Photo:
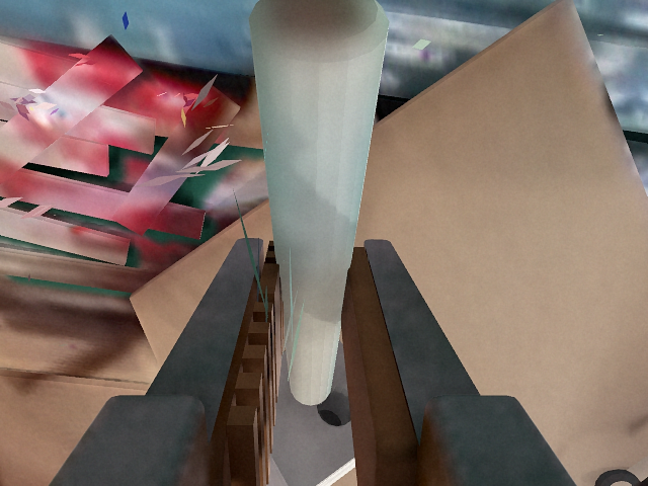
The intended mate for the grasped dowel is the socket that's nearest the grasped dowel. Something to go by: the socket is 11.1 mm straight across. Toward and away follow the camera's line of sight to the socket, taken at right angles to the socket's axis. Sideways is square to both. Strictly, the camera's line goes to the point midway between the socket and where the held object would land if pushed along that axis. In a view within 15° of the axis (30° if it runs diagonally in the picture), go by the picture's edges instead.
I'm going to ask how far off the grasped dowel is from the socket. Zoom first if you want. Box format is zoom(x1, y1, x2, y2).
zoom(220, 300, 370, 450)
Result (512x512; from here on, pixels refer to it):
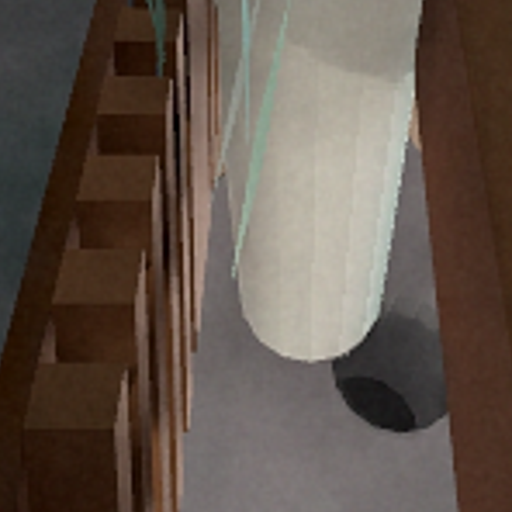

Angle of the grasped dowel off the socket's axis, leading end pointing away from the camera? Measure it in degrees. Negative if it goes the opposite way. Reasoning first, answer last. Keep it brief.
Leading end at [311, 291]
30 mm back along its center line: [314, 143]
If it were straight, that would be at [372, 109]
The difference has a component of 53.4 px nearer to the camera
At about 15.49 px/mm, that's 53.4 / 15.49 = 3.4 mm
Its back end leans asin(3.4 / 30) = 7° that way, so its leading end points further from the camera
So: 7

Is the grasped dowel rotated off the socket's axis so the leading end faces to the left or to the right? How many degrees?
right, 4°

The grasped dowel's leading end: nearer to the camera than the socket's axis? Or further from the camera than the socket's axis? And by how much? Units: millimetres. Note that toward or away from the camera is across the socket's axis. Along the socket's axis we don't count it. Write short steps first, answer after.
Leading end at [311, 291], socket at [398, 362]
Gap along the axis ≈ 15.0 mm
Pushed straight in, it lands at [289, 356]
Its miss has a component of 42.7 px nearer to the camera
Scale that way ≈ 12.05 px/mm
Offset = 42.7 / 12.05 = 3.5 mm
So: nearer, 3.5 mm
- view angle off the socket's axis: 20°
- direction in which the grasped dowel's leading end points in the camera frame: [-0.03, 0.55, 0.84]
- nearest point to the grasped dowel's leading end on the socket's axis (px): [431, 297]
